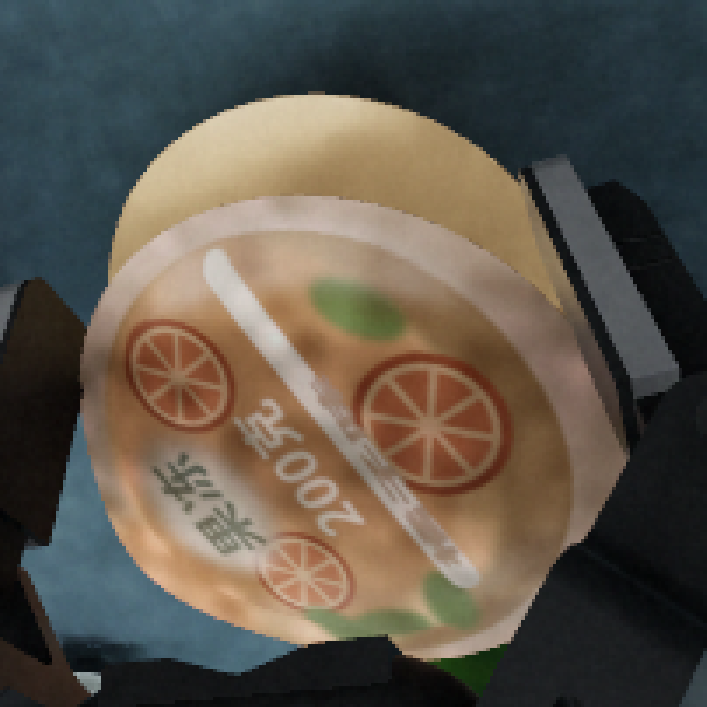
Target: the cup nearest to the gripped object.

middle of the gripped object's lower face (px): [317, 456]
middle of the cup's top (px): [318, 331]
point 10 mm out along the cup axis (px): [308, 361]
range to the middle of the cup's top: 15.7 cm
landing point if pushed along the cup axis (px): [341, 367]

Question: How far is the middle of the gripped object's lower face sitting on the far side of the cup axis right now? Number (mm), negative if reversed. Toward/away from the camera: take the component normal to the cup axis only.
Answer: 6.4

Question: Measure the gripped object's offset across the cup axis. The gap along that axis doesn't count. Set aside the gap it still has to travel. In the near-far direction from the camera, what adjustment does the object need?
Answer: Move it nearer the camera.
